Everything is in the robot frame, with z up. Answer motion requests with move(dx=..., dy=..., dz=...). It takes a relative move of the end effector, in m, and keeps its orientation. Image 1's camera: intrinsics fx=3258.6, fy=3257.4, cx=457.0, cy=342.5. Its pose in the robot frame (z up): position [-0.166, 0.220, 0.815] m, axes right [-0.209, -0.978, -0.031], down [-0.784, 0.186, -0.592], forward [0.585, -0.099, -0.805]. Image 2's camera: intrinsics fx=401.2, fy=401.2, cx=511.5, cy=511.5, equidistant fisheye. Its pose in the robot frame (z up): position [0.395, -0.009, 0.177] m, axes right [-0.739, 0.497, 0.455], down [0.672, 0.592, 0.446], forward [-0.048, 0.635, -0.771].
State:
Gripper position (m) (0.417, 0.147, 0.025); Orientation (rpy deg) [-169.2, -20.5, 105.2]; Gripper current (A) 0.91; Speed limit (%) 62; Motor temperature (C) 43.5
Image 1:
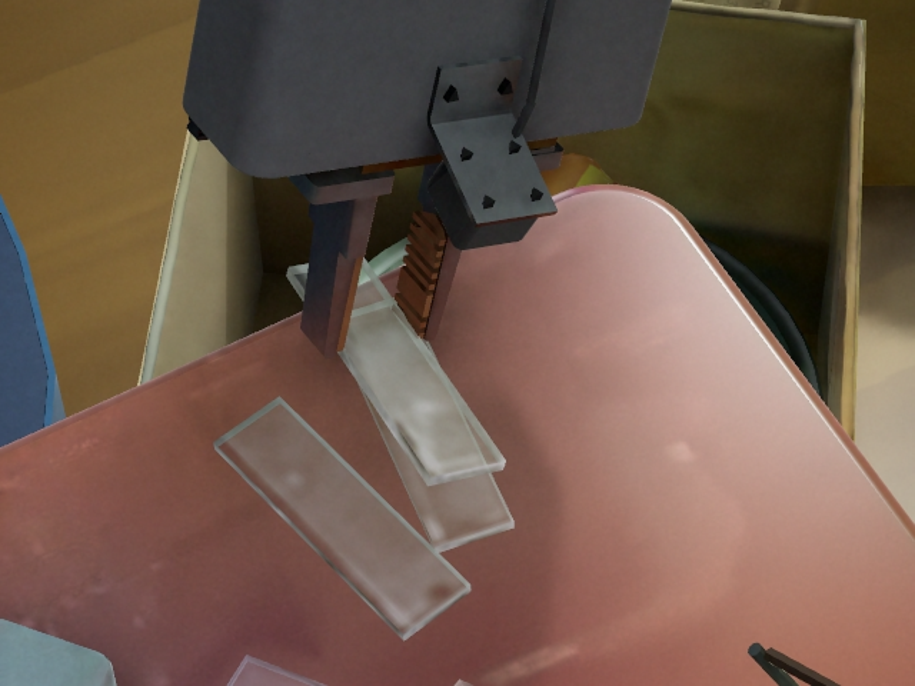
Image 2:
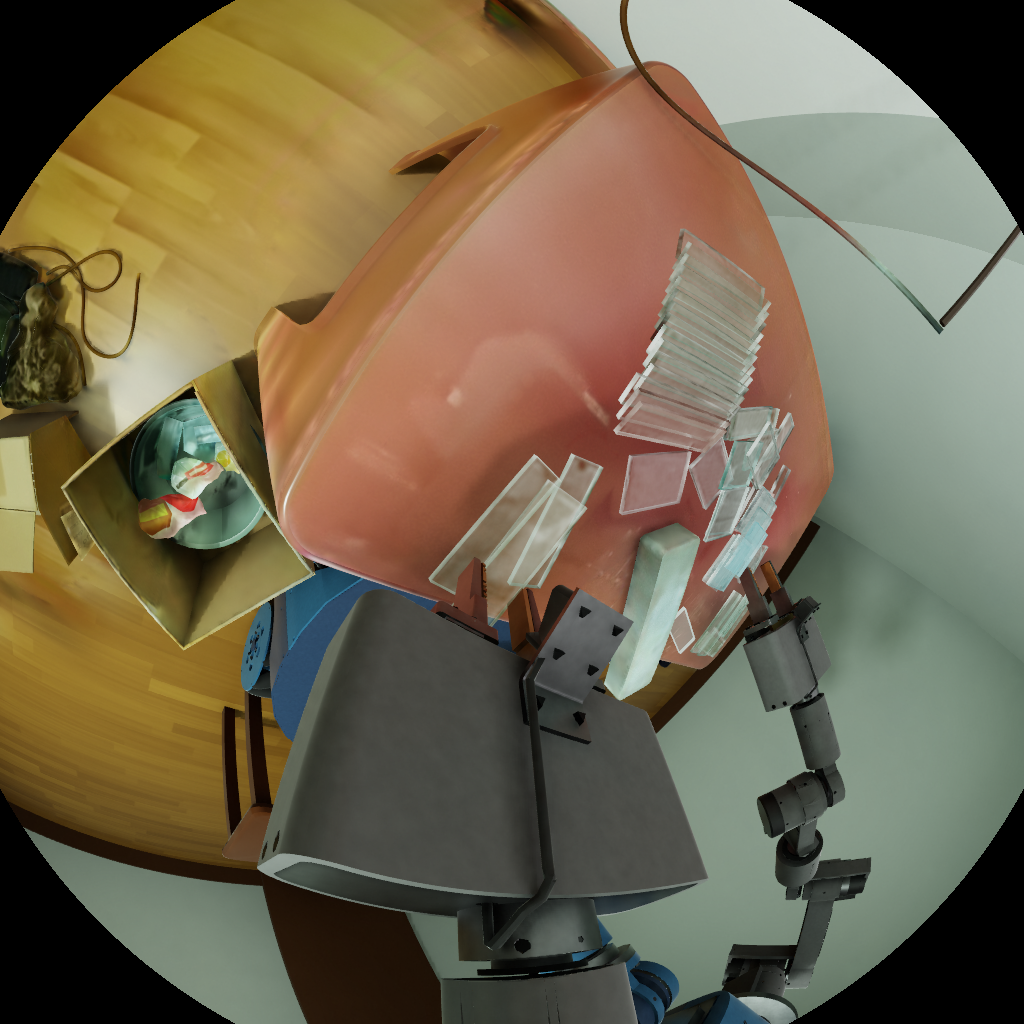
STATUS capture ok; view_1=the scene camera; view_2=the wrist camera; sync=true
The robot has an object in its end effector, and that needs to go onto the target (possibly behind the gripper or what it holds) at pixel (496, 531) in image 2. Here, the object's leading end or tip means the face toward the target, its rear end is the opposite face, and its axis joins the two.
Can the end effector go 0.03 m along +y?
move(dx=0.000, dy=0.030, dz=0.000)
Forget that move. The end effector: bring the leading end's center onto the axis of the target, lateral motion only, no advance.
move(dx=-0.004, dy=-0.007, dz=0.000)
